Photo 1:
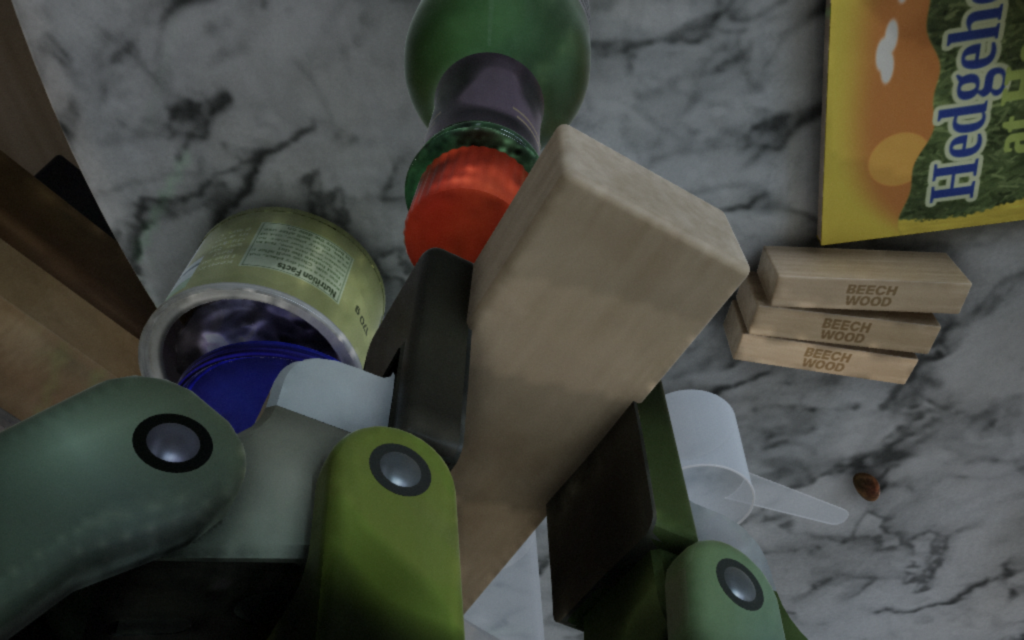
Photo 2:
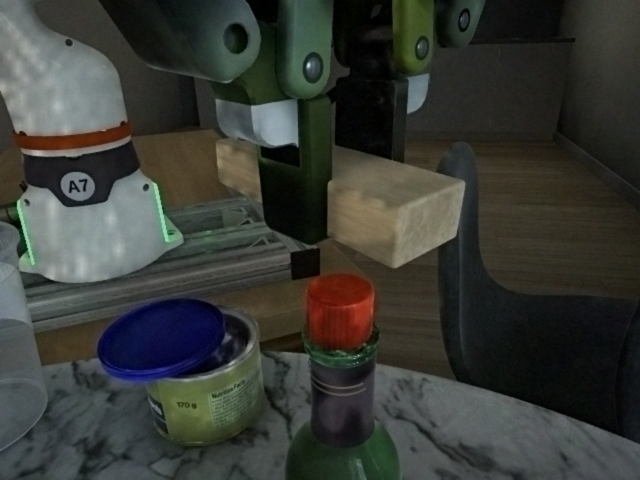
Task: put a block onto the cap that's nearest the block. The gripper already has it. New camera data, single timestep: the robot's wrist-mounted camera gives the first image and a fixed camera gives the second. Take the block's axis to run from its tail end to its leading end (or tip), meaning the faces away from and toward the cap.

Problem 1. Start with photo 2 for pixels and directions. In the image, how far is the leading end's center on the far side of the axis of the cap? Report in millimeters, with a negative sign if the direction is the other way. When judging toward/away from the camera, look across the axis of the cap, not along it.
-6
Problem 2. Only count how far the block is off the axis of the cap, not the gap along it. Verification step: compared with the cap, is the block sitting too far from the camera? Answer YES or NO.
NO
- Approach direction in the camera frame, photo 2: [0.03, 0.91, 0.42]
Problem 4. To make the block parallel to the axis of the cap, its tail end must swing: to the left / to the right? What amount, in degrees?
Left, 1°
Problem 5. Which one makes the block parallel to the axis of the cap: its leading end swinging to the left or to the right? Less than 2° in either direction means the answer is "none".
none
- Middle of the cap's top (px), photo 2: (340, 288)
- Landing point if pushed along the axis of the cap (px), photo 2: (325, 297)
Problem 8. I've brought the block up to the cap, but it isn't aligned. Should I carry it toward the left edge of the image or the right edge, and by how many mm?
The right edge, 5 mm
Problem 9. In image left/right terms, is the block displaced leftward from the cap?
Yes
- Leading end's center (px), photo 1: (502, 373)
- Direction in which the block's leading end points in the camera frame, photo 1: [0.00, -0.57, 0.82]
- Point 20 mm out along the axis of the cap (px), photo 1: (458, 312)
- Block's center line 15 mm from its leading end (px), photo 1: (501, 443)
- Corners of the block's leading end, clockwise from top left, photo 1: (560, 118), (728, 209), (461, 551), (324, 501)
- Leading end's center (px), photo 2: (323, 209)
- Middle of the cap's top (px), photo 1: (468, 245)
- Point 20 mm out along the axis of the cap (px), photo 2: (339, 233)
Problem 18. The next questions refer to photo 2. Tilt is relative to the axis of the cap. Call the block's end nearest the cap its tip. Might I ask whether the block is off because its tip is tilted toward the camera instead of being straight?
No
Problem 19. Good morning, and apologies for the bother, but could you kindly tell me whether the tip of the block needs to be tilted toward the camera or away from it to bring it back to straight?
Toward
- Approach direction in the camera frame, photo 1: [0.04, -0.59, 0.80]
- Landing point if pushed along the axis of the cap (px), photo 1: (510, 260)
